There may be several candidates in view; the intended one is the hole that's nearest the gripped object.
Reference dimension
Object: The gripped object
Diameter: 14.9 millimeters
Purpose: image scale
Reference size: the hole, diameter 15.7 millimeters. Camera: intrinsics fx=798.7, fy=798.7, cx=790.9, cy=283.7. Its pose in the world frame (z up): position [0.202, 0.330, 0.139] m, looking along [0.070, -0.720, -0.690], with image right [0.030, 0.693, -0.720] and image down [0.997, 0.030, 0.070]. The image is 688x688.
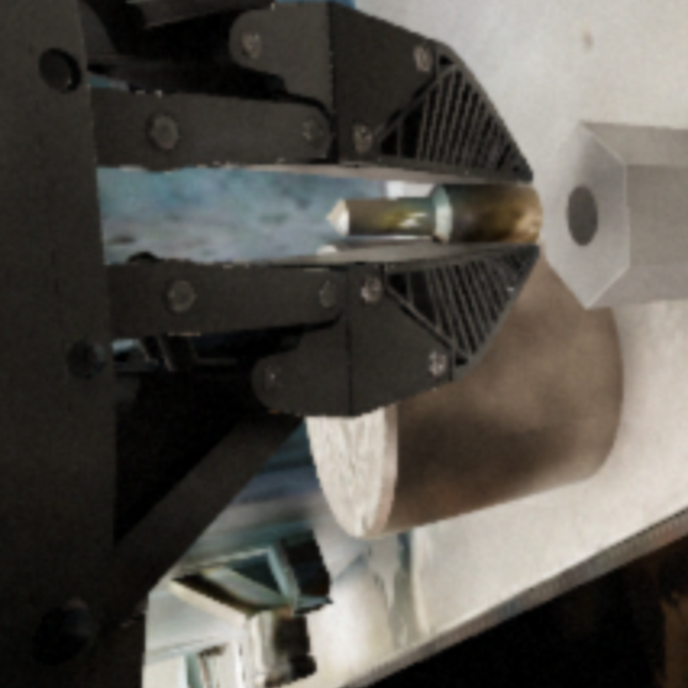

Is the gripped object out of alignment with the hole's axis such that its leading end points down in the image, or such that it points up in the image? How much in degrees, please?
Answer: Up, 1°
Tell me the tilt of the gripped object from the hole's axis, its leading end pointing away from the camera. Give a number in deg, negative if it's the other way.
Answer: -1
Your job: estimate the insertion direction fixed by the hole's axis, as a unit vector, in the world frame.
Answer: [0.00, 0.00, -1.00]
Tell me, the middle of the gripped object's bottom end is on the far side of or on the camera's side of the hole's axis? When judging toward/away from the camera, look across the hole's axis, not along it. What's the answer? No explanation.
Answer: Far side
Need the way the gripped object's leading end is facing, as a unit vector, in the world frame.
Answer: [-0.01, 0.02, -1.00]
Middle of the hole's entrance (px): (581, 215)
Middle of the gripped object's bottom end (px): (528, 214)
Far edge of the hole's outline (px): (566, 215)
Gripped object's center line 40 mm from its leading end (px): (351, 217)
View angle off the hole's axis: 61°
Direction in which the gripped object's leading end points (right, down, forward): [0.73, -0.08, 0.68]
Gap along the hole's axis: 12.7 mm
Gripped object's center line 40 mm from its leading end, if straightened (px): (352, 215)
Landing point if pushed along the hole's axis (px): (574, 213)
